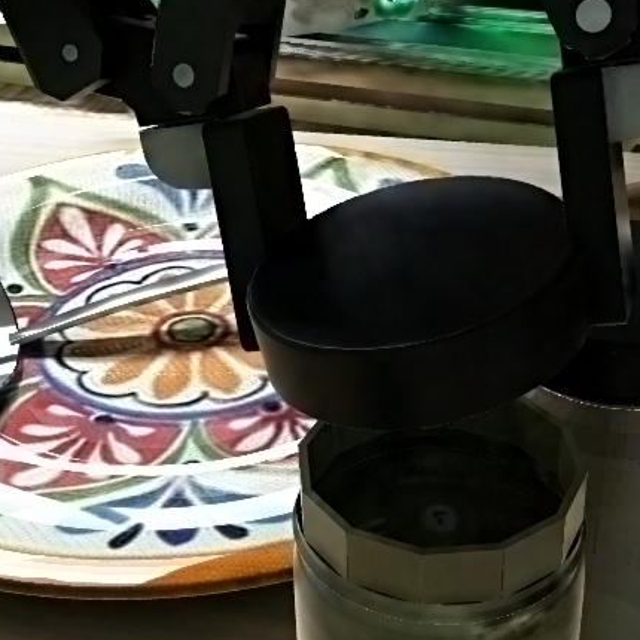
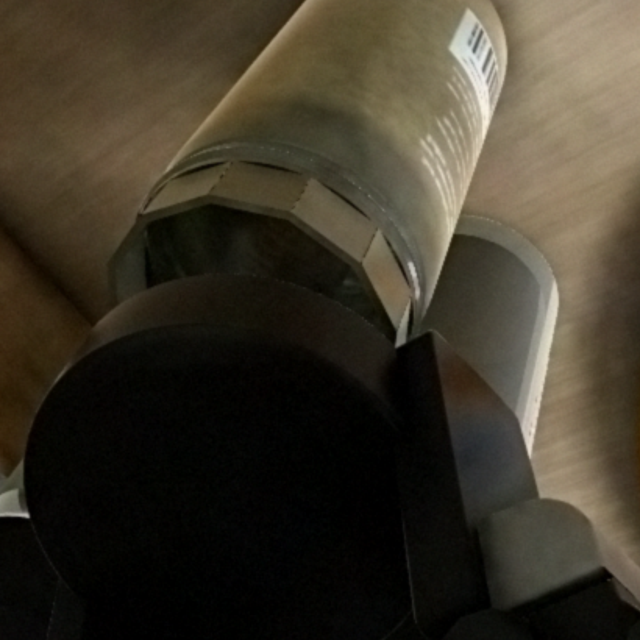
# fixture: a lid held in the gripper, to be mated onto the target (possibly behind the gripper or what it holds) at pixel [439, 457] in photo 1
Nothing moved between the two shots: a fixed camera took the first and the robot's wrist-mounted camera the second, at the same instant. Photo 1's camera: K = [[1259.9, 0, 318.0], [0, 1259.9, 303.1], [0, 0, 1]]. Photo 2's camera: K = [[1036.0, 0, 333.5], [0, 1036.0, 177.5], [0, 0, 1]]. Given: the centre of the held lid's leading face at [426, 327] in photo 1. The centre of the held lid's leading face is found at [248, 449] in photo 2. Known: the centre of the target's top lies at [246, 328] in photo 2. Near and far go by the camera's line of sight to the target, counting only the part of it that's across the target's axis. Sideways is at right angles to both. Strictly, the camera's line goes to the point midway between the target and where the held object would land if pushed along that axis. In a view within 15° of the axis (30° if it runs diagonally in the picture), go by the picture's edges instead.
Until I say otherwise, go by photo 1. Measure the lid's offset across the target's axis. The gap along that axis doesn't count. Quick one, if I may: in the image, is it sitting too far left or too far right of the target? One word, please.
left
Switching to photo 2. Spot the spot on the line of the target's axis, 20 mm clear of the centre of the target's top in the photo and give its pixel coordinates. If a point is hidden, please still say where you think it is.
[192, 424]
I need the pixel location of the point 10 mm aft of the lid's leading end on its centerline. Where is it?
[229, 499]
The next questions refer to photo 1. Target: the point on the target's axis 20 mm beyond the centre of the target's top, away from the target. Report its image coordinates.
[441, 349]
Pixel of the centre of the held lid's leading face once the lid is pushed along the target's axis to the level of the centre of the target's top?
[425, 428]
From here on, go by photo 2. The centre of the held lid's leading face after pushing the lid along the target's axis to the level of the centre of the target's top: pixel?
[294, 356]
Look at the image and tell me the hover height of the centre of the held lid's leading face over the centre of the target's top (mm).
19.1 mm
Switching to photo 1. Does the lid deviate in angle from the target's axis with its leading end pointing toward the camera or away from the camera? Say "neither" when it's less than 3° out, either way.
neither
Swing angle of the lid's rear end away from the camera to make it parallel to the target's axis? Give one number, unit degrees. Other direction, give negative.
1
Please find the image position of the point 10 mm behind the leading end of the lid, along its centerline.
[413, 272]
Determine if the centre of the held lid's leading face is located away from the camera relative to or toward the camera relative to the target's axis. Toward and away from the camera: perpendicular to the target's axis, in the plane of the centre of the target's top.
away
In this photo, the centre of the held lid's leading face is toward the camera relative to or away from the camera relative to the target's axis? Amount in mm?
away, 7.6 mm
